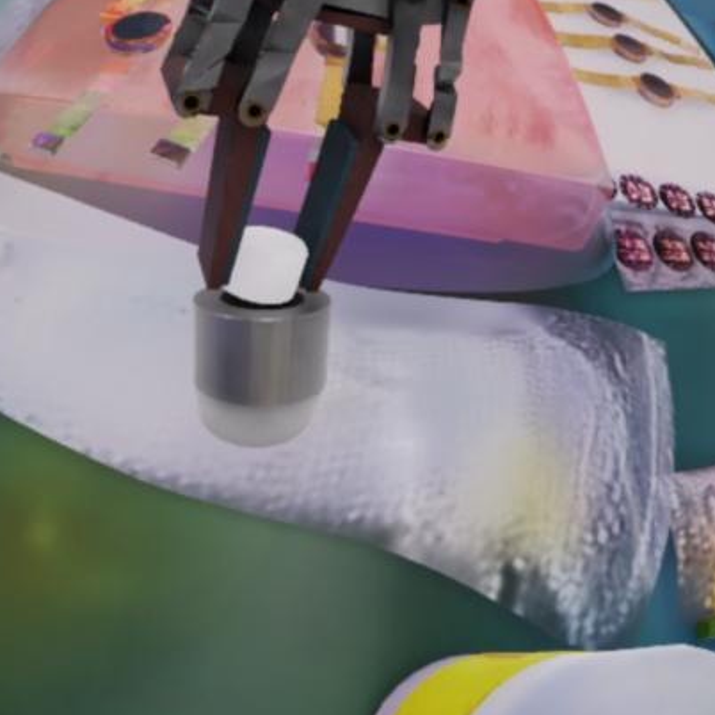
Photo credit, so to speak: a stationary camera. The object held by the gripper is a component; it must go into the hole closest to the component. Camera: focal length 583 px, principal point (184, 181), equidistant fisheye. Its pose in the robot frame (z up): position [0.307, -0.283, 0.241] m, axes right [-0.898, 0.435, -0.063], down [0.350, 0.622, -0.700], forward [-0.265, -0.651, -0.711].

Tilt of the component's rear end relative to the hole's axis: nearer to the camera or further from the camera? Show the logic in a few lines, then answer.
If it were straight, the component would be seen about 75° from end-on
It's seen about 65° from end-on
Its rear end leans 75 - 65 = 10° nearer to the camera, so its leading end points further from the camera
So: nearer

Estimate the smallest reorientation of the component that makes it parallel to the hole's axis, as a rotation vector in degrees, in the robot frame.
[13, 2, 7]

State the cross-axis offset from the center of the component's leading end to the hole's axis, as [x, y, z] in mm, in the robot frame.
[-0.8, 2.5, 1.5]

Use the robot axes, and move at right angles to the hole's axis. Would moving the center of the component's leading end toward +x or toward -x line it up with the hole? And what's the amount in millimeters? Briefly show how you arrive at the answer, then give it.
Move to the right ≈ 2.0 mm, along [-0.85, 0.52, 0.03]
Move further from the camera ≈ -2.2 mm, along [-0.41, -0.64, -0.65]
x: 2.0 × -0.85 + -2.2 × -0.41 = -0.8 mm
So: -x, 0.8 mm

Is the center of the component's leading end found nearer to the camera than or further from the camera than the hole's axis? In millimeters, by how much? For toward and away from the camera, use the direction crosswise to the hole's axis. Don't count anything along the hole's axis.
Hard to tell from this view: somewhere between 7.0 mm nearer and 4.0 mm further. I'd look again from closer, or from another side.
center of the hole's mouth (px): (262, 297)
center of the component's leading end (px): (256, 285)
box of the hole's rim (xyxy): [220, 286, 304, 309]
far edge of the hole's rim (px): (262, 286)
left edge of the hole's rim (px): (219, 296)
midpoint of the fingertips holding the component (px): (259, 268)
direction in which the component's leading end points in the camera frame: [-0.16, 0.95, 0.27]
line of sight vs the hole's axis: 74°
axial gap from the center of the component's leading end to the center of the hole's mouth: 3.8 mm
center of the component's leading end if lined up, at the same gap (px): (262, 287)
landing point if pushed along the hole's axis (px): (256, 295)
